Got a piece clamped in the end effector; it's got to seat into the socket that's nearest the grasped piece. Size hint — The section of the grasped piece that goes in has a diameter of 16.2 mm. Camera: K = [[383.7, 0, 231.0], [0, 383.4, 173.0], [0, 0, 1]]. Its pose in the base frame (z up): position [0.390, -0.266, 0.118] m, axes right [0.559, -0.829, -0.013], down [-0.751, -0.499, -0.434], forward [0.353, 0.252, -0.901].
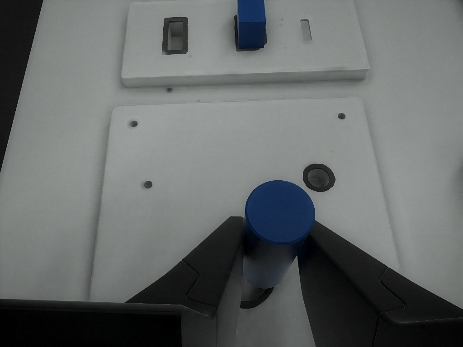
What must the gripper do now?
Move the piece 6 mm to the left and 2 mm toward the bottom of the picture. Then slide it straight in.

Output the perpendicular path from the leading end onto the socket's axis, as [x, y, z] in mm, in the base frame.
[-5.6, 3.9, 0.0]

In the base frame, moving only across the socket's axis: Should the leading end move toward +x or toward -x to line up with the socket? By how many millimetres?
-x, 6 mm

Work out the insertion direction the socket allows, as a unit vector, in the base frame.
[0.00, 0.00, -1.00]

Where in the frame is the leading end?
[263, 264]

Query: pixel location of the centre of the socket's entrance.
[245, 276]

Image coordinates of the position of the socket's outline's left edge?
[221, 276]

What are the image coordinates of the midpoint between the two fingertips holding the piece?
[265, 234]

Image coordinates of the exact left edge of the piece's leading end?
[240, 264]

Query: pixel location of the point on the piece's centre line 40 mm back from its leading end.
[275, 224]

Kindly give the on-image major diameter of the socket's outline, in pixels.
49 px

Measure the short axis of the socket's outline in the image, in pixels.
47 px

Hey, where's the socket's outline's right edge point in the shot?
[269, 276]

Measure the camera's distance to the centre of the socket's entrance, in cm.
14.3 cm

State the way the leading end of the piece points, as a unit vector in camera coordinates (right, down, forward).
[0.00, 0.46, 0.89]

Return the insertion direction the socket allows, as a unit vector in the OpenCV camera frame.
[0.01, 0.43, 0.90]

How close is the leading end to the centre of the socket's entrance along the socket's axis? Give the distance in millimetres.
Can't tell exactly from nearly end-on: about 3 to 19 mm. A look from the side would settle it.

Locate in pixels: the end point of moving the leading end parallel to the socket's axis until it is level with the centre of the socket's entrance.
[262, 269]
